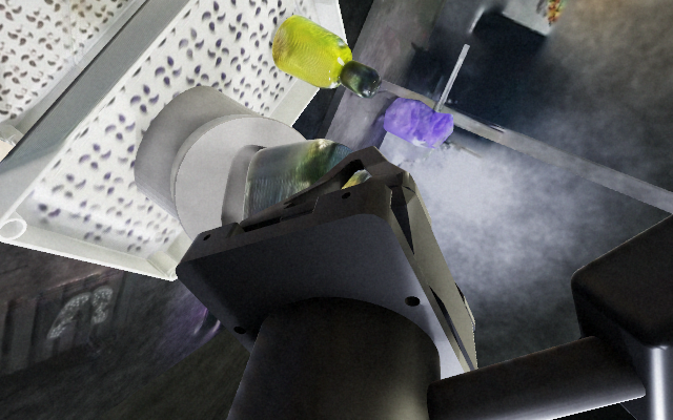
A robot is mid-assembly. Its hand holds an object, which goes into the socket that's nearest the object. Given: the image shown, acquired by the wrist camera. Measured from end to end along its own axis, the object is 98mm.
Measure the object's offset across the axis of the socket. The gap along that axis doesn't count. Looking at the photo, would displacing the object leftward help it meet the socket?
Yes

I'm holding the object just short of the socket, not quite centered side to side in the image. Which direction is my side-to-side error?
Rightward.

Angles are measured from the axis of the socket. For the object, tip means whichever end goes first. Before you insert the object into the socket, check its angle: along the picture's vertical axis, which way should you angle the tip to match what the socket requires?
Up

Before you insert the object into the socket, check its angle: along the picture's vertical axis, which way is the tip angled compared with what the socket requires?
Down

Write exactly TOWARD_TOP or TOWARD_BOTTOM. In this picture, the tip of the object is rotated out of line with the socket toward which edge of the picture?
TOWARD_BOTTOM

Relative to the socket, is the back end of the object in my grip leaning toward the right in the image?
Yes

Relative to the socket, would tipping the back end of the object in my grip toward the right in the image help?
No
